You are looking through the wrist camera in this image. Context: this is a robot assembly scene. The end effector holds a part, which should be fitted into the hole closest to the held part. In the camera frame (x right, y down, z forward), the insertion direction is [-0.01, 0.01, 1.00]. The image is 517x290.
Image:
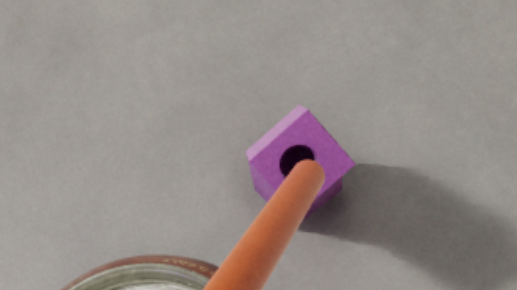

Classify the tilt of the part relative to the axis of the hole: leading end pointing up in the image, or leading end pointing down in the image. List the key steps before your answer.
Leading end at (308, 175)
50 mm back along its center line: (272, 231)
If it were straight, that would be at (330, 202)
The difference has a component of 29.9 px down in the image
At about 5.17 px/mm, that's 29.9 / 5.17 = 5.8 mm
Its tail end leans asin(5.8 / 50) = 7° that way, so its leading end points up in the image
Final answer: Up

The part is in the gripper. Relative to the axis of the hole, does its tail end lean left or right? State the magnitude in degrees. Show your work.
Leading end at (308, 175)
50 mm back along its center line: (272, 231)
If it were straight, that would be at (330, 202)
The difference has a component of 57.4 px left
At about 5.17 px/mm, that's 57.4 / 5.17 = 11.1 mm
Its tail end leans asin(11.1 / 50) = 13° that way, so its leading end points right
Final answer: 13 deg left

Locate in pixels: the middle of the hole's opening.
(299, 164)

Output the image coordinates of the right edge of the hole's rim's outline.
(319, 164)

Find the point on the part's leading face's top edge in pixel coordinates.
(308, 159)

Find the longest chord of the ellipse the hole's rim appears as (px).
40

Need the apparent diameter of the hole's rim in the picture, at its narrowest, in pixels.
40

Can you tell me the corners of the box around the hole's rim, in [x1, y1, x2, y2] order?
[279, 144, 319, 184]

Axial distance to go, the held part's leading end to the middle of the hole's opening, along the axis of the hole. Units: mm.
Hard to tell from nearly end-on: probably 8 to 39 mm. A look from the side would settle it.

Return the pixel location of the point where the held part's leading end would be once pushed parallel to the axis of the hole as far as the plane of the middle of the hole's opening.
(298, 163)
